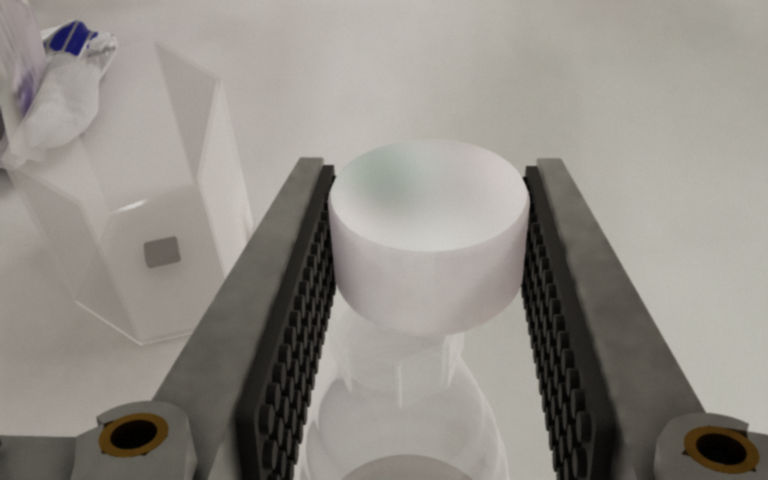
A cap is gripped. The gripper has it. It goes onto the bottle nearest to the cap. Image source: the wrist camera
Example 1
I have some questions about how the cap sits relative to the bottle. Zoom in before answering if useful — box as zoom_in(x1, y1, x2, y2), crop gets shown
zoom_in(240, 110, 610, 480)
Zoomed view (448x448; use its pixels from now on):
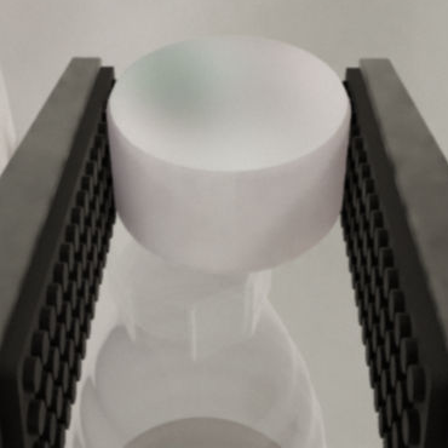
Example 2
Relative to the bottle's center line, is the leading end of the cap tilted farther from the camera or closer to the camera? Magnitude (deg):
closer, 10°
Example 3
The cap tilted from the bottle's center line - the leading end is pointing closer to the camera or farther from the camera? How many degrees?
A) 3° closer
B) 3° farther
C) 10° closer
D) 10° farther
C
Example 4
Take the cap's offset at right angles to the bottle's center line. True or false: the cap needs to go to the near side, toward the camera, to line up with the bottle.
False
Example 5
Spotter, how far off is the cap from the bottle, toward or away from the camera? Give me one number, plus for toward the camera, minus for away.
+4.9 mm
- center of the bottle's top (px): (187, 238)
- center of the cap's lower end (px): (227, 200)
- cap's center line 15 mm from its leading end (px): (228, 117)
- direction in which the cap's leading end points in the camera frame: [0.03, 0.79, 0.62]
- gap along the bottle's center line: 15.9 mm
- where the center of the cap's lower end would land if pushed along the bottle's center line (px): (226, 263)
